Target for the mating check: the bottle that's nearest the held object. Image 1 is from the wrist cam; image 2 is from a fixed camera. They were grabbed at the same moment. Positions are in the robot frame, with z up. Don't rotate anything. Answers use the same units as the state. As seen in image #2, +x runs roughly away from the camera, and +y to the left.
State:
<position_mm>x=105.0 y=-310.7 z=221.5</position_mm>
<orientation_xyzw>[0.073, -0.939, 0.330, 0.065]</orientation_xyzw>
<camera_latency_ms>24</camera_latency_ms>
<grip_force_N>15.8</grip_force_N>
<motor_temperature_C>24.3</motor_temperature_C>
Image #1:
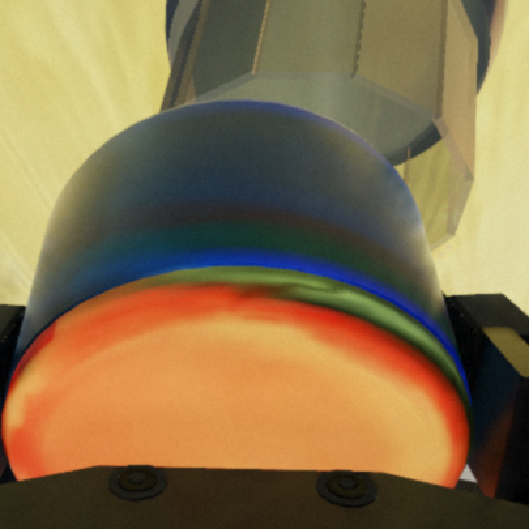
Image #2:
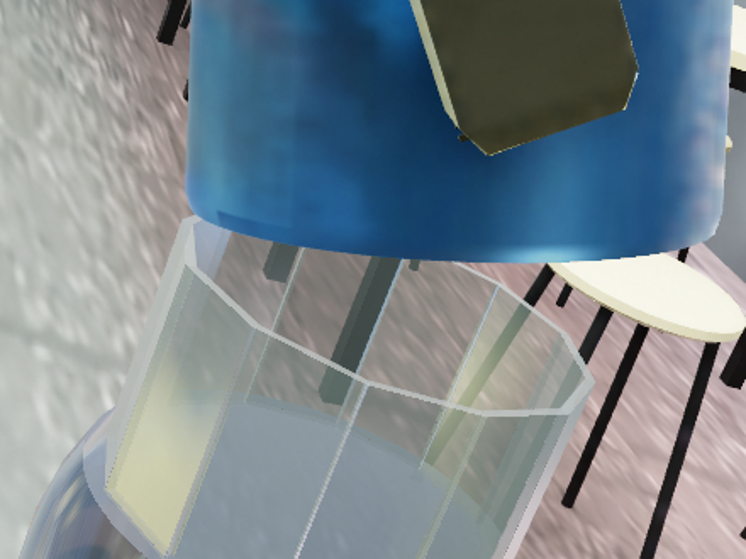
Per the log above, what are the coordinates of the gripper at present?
x=105.0 y=-310.7 z=221.5
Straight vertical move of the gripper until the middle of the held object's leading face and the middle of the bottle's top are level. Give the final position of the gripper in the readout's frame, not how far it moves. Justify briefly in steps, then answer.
Now at x=105.0 y=-310.7 z=221.5
Move by x=0.0 y=0.0 z=-17.4
x: 105.0 + 0.0 = 105.0
y: -310.7 + 0.0 = -310.7
z: 221.5 - 17.4 = 204.1
=> x=105.0 y=-310.7 z=204.1
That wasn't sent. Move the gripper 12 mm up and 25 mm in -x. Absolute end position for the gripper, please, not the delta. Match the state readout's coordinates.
x=80.0 y=-310.7 z=233.5
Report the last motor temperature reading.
24.3 C
